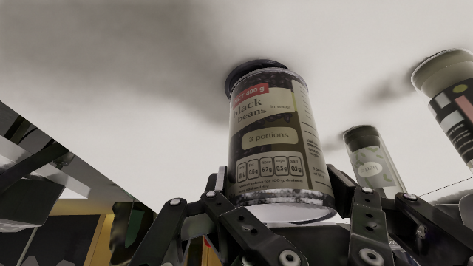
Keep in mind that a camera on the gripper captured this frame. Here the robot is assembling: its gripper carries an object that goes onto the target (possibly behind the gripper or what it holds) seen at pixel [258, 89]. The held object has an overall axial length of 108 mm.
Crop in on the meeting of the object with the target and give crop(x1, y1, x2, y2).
crop(140, 10, 390, 260)
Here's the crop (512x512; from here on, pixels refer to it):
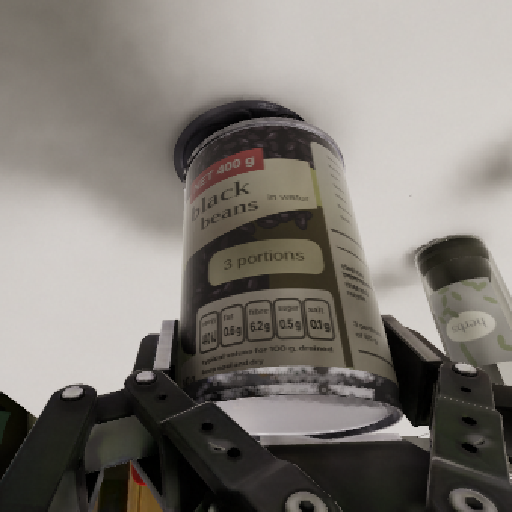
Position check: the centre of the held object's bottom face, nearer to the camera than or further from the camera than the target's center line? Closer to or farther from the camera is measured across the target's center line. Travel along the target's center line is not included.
Further
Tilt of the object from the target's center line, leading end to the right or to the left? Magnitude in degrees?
Right, 1°
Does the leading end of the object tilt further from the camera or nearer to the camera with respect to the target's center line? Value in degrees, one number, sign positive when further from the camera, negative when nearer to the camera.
+1
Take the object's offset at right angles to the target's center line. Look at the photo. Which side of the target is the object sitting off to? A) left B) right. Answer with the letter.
B
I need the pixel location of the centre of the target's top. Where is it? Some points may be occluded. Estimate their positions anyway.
(243, 161)
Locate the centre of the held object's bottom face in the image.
(262, 181)
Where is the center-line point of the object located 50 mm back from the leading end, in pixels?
(270, 272)
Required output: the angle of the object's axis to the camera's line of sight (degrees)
47°
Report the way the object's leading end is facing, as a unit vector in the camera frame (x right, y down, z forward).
[0.01, -0.83, 0.55]
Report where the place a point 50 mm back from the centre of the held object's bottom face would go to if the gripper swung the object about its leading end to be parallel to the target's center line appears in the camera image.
(273, 272)
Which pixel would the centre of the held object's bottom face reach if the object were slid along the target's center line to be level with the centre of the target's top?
(260, 167)
